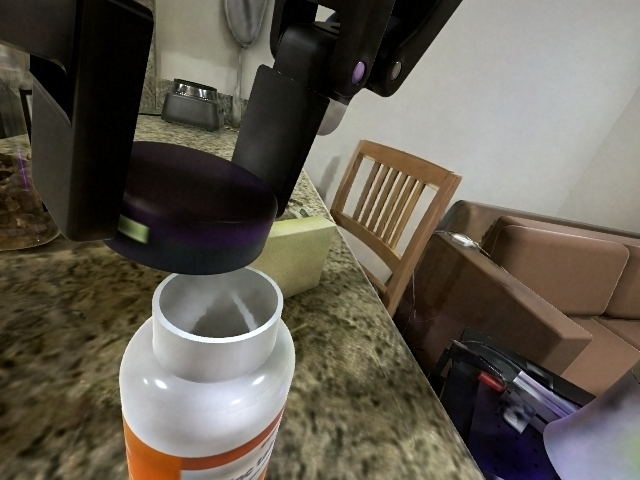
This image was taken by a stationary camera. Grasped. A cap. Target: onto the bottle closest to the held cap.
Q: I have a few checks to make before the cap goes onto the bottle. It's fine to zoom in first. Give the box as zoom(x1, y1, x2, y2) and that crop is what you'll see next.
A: zoom(20, 50, 410, 440)
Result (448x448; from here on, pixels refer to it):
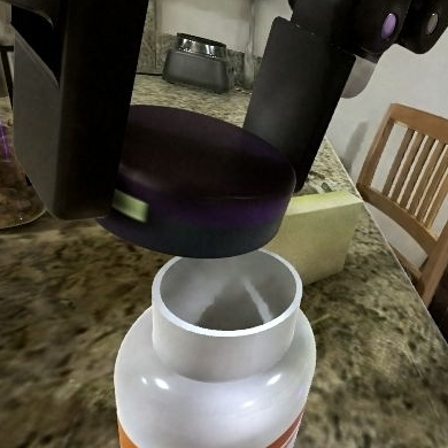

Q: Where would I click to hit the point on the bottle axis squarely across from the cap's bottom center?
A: (240, 216)

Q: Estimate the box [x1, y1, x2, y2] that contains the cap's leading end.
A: [79, 156, 279, 260]

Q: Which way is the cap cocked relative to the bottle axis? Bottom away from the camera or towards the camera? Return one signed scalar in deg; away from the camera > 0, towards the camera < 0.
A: 6

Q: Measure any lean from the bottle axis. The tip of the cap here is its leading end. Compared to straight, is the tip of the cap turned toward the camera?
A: No

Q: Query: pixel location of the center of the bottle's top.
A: (233, 281)

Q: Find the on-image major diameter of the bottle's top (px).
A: 151

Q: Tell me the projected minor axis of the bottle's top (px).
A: 93

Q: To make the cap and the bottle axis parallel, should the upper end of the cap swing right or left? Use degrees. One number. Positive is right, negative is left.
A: -9

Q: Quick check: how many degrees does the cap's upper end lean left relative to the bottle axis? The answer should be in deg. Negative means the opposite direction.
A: -9

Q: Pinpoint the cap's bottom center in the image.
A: (193, 200)

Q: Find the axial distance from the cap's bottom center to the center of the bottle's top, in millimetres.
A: 18.2

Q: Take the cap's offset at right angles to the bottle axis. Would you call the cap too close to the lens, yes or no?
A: No

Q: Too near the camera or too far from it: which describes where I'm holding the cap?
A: Too far from it.

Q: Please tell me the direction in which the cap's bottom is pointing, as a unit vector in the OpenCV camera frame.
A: [-0.40, 0.80, 0.44]

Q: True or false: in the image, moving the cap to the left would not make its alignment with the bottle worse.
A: False

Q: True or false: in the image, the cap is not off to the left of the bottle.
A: False

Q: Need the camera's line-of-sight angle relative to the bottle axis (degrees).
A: 51

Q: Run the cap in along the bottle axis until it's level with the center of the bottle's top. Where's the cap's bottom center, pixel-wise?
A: (191, 266)
